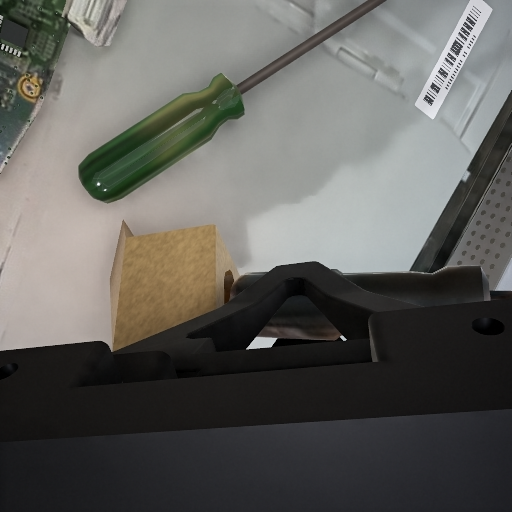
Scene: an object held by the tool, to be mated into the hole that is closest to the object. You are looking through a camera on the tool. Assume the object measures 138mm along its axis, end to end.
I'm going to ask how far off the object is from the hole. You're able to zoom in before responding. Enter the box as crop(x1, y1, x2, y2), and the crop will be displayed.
crop(190, 110, 500, 420)
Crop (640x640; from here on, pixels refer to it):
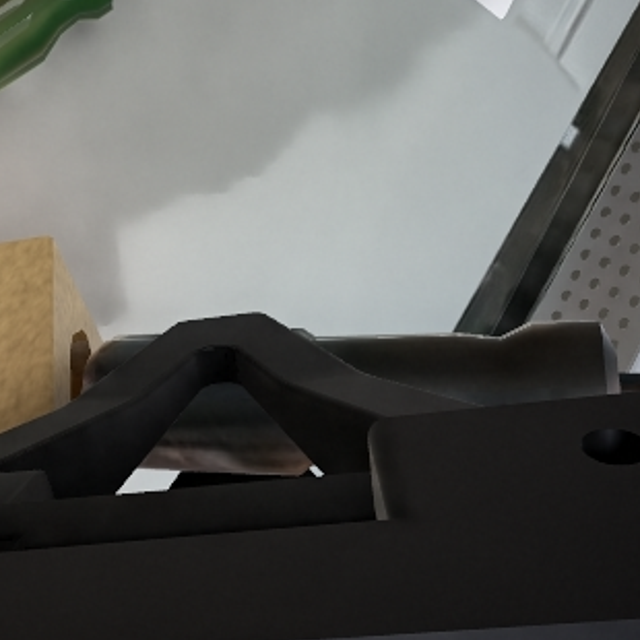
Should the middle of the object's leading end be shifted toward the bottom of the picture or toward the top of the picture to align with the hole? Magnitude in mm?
0 mm
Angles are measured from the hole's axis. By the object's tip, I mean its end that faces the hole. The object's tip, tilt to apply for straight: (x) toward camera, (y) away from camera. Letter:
x
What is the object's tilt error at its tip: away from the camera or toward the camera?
The tip is off by 11° away from the camera.
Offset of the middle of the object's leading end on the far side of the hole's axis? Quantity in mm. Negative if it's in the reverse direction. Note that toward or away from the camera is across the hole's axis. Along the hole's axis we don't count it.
-4
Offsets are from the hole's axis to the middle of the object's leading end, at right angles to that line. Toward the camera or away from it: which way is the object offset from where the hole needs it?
Toward
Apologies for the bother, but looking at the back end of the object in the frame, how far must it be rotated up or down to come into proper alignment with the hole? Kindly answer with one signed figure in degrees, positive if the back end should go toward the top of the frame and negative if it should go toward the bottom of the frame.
+6°
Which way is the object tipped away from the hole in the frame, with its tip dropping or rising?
rising
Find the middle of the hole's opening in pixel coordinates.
[87, 403]
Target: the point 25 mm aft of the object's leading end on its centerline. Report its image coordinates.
[246, 398]
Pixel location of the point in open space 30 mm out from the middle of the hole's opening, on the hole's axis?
[266, 380]
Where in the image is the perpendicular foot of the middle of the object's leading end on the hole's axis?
[100, 401]
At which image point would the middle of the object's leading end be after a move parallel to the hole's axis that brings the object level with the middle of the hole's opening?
[81, 401]
